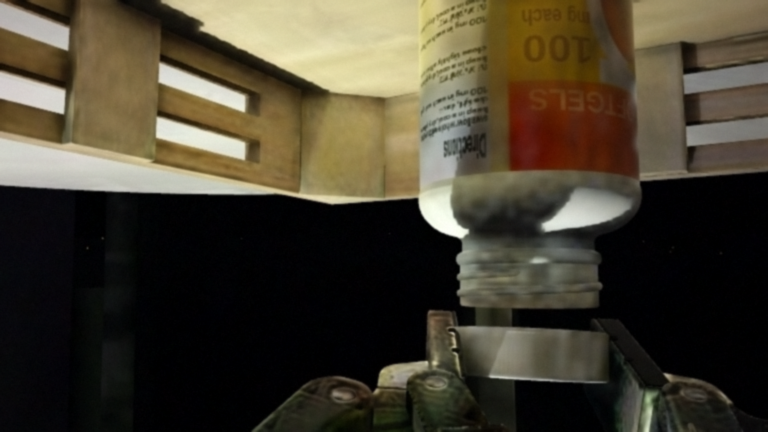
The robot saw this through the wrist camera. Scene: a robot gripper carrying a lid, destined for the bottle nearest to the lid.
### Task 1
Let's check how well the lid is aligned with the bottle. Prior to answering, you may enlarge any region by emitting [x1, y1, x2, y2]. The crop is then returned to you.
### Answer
[390, 152, 670, 432]
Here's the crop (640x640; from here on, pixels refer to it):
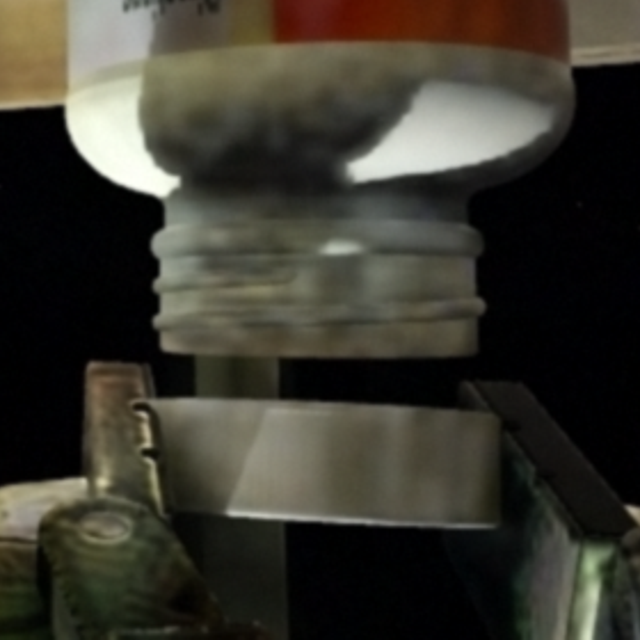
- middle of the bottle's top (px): (315, 351)
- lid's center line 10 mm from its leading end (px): (312, 501)
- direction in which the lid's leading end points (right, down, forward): [0.05, -0.98, 0.21]
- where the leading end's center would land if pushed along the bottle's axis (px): (310, 351)
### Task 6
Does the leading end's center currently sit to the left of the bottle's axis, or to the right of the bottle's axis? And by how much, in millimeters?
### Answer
left, 1 mm
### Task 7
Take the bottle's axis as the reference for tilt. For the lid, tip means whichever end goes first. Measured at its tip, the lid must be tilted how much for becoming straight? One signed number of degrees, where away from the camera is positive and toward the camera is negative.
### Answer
-6°
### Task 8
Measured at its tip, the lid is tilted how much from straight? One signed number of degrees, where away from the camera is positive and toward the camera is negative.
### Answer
+6°
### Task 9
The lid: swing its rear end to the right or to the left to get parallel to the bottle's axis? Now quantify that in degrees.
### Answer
right, 1 degree
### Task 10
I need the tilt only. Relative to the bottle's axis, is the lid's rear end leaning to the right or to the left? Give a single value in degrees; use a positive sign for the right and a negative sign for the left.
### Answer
-1
